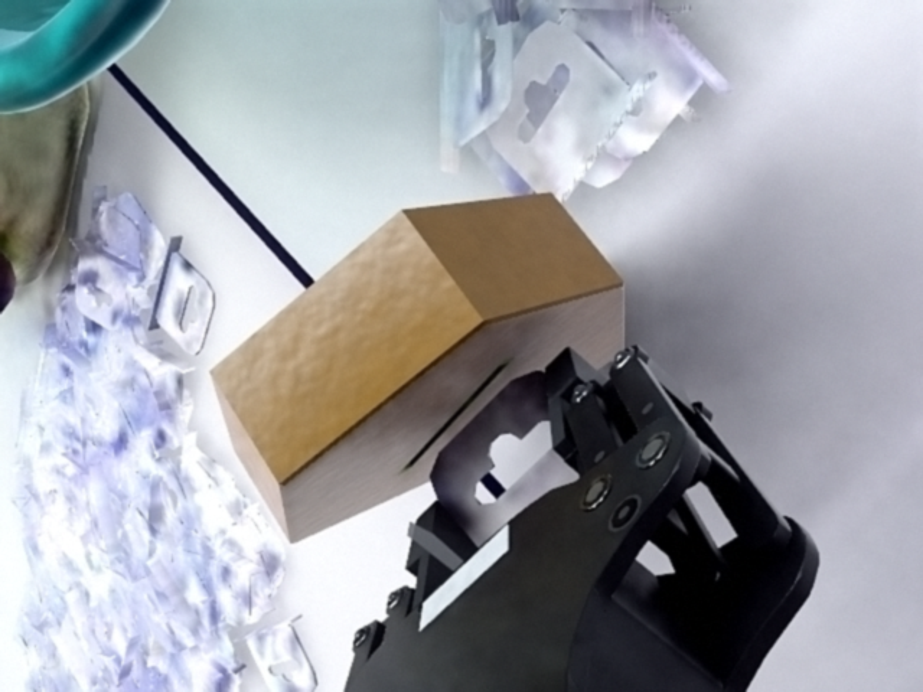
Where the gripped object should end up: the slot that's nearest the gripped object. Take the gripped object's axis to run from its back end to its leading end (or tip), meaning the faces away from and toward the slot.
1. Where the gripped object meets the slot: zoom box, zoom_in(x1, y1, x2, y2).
zoom_in(340, 290, 620, 570)
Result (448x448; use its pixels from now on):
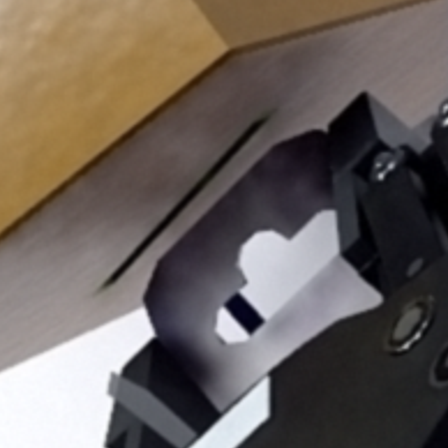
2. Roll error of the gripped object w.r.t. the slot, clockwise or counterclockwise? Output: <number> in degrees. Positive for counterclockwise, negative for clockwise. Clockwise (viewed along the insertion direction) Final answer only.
-20
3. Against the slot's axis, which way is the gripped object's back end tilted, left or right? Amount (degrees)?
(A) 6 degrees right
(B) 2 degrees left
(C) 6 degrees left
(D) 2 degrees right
A
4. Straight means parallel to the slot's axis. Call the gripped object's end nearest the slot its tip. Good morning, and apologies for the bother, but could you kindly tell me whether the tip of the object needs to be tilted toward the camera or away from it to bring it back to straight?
Away
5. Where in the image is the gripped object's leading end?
[216, 202]
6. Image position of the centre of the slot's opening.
[179, 208]
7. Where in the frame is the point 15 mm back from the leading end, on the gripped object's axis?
[288, 285]
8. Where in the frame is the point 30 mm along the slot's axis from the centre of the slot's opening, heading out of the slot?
[304, 387]
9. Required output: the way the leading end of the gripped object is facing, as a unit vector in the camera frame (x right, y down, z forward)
[-0.65, -0.72, 0.23]
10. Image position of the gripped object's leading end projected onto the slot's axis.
[190, 224]
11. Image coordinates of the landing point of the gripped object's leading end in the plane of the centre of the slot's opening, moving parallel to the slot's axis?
[204, 186]
